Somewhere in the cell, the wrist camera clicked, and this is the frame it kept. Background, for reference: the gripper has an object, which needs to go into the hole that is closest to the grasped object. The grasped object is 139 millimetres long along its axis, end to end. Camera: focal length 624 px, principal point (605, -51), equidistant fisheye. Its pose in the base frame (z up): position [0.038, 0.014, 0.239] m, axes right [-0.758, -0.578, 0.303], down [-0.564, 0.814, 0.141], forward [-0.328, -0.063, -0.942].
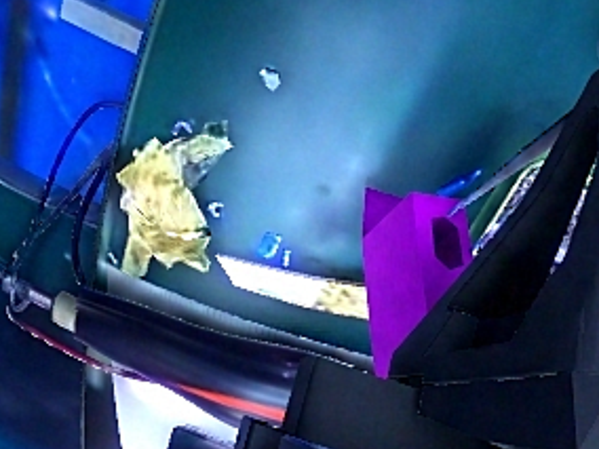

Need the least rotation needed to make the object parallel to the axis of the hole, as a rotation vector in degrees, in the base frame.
[1, -1, -2]
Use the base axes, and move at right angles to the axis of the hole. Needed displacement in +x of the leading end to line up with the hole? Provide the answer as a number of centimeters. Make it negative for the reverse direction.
+0.10
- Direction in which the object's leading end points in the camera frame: [-0.60, 0.66, 0.45]
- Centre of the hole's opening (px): (446, 242)
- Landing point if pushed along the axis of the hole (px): (450, 239)
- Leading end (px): (458, 233)
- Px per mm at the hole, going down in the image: 3.2
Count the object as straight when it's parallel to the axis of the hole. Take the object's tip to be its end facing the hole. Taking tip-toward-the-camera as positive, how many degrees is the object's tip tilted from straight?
-2 degrees
